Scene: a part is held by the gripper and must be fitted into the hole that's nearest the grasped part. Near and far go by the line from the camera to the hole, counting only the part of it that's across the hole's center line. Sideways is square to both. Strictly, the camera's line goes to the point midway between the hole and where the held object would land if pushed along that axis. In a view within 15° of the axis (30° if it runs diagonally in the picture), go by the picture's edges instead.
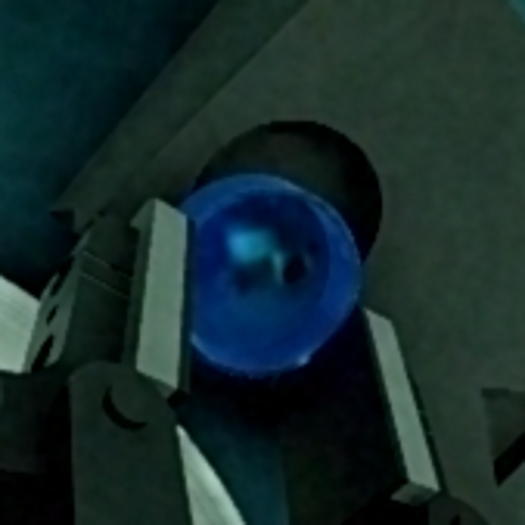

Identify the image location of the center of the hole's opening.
[287, 217]
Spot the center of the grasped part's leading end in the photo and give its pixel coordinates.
[246, 265]
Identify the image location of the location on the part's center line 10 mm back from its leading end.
[265, 283]
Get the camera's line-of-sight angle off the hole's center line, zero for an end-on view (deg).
25
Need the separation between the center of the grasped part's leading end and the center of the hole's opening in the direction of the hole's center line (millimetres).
4
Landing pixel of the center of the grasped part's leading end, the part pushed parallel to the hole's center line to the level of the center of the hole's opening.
[242, 256]
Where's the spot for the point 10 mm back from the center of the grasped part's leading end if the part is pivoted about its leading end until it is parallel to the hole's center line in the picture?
[259, 292]
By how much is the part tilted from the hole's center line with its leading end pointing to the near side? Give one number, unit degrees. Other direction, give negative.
-4
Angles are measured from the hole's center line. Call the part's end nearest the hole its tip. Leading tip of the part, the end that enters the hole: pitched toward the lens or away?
Away
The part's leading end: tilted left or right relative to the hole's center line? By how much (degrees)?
8° left
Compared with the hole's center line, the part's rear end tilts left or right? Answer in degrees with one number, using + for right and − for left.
8
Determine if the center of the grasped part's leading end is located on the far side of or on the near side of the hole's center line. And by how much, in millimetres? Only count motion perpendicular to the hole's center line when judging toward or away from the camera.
2 mm to the far side
